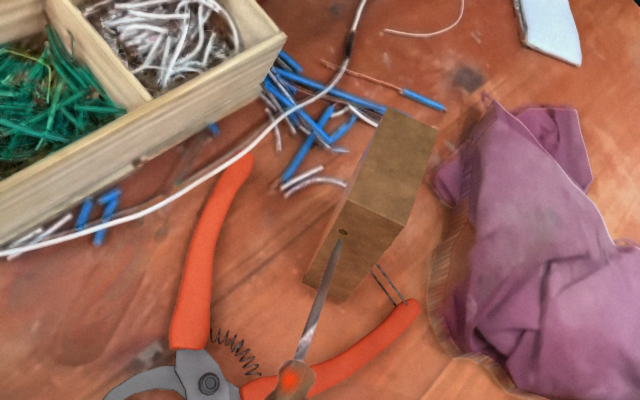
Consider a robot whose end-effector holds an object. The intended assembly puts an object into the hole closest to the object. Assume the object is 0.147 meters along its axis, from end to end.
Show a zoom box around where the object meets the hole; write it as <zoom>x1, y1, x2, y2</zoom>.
<zoom>290, 200, 400, 310</zoom>
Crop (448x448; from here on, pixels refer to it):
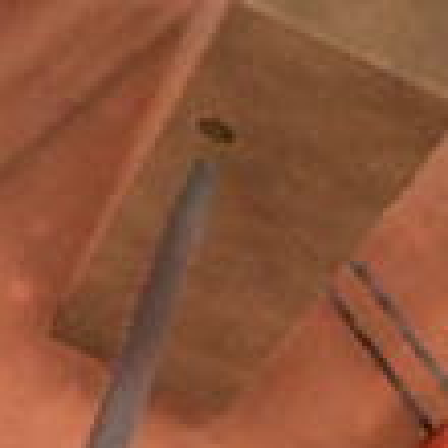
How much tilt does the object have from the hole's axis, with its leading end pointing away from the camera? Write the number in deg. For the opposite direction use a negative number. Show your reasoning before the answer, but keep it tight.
If it were straight, the object would be seen about 60° from end-on
It's seen about 51° from end-on
Its rear end leans 60 - 51 = 9° towards the camera, so its leading end points away from the camera
So: 9
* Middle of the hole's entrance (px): (215, 131)
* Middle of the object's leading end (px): (204, 165)
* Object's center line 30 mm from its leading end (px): (133, 373)
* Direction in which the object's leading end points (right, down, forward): [0.27, -0.69, 0.67]
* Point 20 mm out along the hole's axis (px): (156, 270)
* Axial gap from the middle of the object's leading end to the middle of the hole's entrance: 6.9 mm
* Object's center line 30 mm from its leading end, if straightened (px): (110, 387)
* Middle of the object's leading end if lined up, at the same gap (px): (196, 177)
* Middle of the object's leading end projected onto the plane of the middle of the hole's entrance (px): (224, 118)
